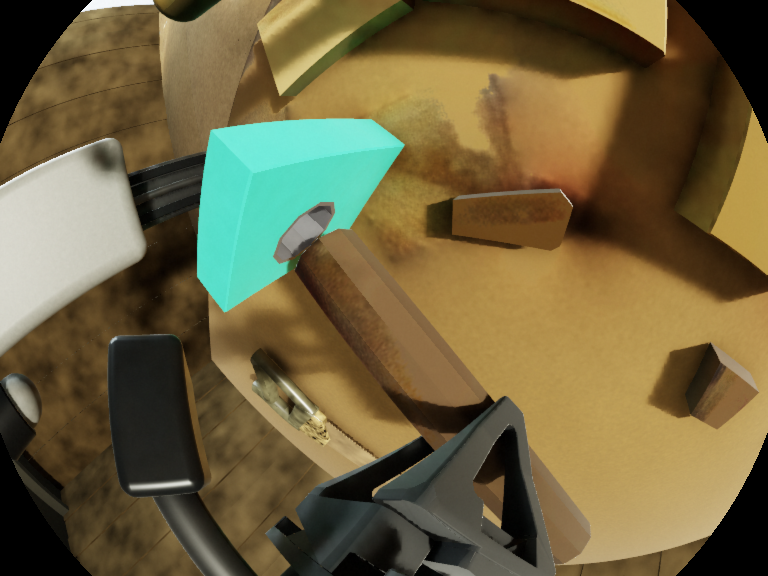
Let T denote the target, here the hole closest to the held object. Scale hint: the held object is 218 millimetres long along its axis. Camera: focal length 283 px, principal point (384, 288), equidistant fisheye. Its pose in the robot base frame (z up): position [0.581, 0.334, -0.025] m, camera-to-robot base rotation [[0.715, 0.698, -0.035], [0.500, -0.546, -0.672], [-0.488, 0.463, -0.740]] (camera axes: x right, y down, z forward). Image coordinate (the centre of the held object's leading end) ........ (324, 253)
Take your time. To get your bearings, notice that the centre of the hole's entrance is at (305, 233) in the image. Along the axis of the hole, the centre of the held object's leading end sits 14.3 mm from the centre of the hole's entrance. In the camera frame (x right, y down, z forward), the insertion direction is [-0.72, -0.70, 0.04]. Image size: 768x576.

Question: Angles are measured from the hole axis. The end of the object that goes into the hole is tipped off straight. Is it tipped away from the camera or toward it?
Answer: away
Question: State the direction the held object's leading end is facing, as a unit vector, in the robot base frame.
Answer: [-0.98, -0.03, -0.20]
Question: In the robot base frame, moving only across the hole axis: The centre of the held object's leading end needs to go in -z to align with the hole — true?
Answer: No
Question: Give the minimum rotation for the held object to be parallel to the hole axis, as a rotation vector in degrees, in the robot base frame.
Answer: [0, 12, -2]
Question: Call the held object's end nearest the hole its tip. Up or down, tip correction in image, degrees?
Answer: Down 7°
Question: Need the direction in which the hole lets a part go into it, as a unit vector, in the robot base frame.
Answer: [-1.00, 0.00, 0.00]
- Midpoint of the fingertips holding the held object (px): (482, 417)
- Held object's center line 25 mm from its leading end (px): (354, 291)
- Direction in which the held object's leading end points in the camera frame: [-0.62, -0.76, 0.21]
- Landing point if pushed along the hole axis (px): (306, 234)
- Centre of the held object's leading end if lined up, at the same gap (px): (324, 252)
